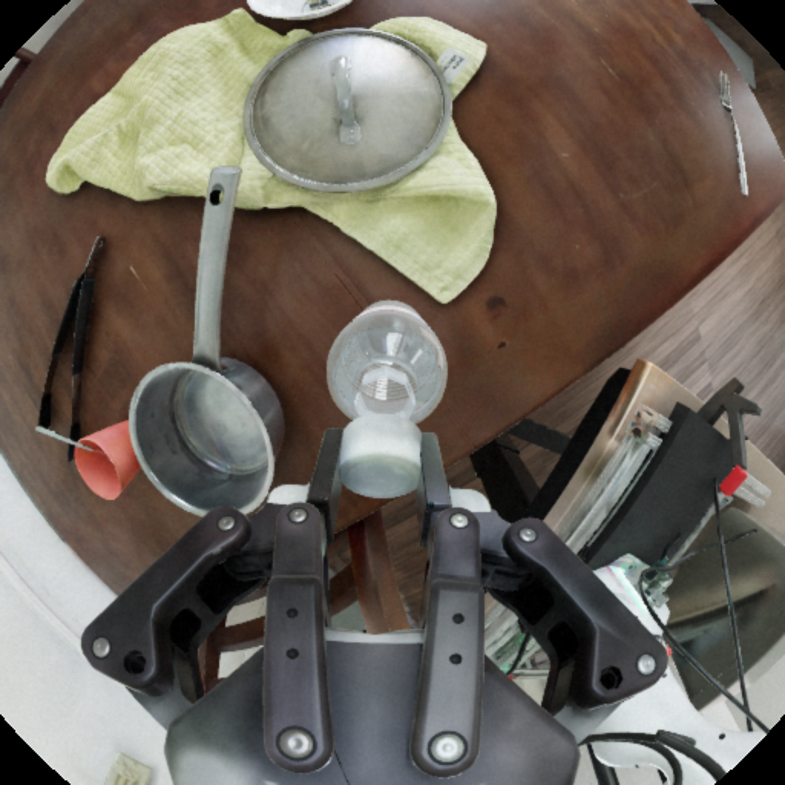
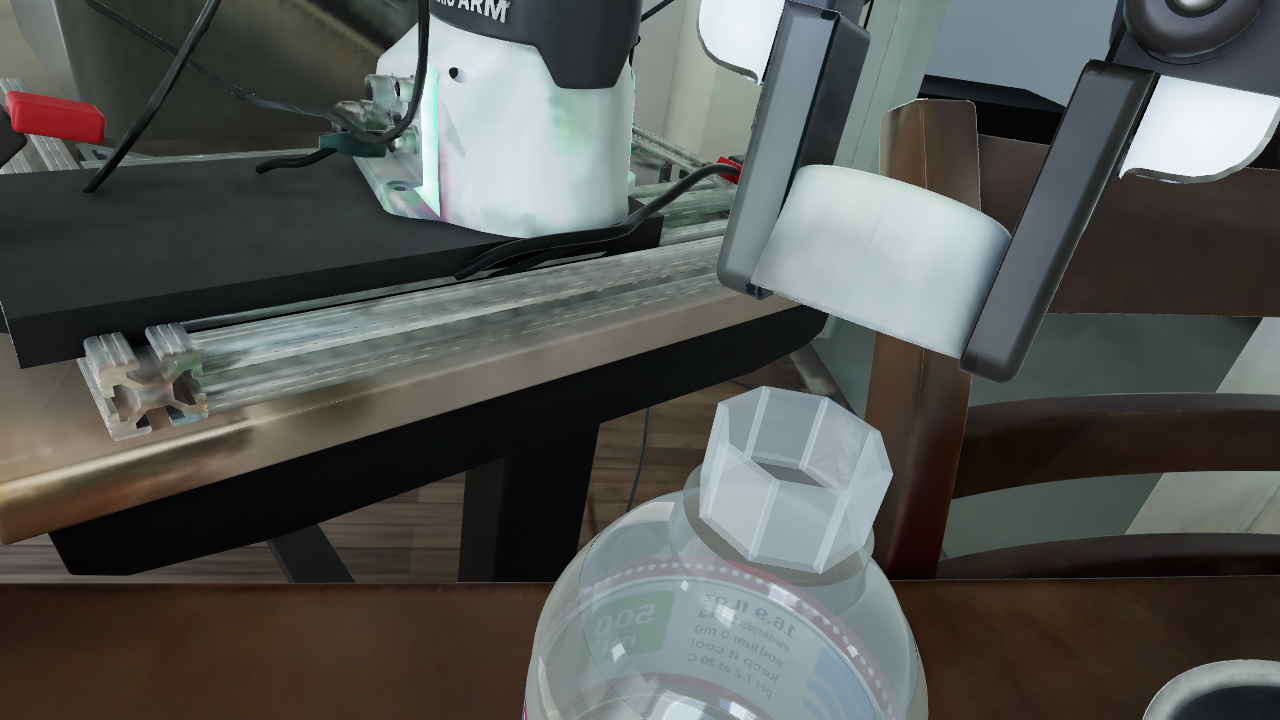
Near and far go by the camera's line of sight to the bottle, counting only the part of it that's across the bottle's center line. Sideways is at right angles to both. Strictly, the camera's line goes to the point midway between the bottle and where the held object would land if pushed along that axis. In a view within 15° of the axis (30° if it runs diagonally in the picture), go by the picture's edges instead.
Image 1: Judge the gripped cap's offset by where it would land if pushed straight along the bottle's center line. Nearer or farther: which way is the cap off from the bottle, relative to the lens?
Farther
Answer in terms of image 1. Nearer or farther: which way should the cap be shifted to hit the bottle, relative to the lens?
Nearer
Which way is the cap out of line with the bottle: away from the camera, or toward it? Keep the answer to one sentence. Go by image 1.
It is out of line away from the camera.
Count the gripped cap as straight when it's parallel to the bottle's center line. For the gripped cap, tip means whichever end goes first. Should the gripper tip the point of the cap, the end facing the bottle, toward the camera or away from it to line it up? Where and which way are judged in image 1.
Away from it
